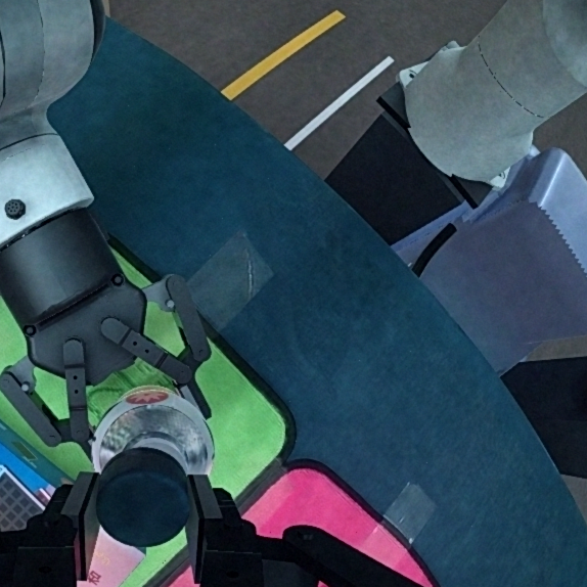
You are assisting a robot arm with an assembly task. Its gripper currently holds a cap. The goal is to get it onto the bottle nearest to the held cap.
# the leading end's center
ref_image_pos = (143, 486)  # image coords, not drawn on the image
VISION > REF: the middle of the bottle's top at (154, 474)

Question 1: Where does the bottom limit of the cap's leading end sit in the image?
(143, 522)
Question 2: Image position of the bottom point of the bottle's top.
(154, 506)
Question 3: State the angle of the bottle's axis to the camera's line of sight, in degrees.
11
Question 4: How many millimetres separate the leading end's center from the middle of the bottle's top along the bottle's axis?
Hard to tell from nearly end-on: roughly 21 to 41 mm. A side view would help.
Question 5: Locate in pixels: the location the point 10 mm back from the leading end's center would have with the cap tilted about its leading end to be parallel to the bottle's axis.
(143, 492)
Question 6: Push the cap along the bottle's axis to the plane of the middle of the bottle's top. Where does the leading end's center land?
(143, 473)
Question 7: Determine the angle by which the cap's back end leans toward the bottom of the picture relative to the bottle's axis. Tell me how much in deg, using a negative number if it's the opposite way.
18
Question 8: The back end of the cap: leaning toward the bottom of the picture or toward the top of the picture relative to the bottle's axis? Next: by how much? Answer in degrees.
18° down
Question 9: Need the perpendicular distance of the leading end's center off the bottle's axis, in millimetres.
4.6
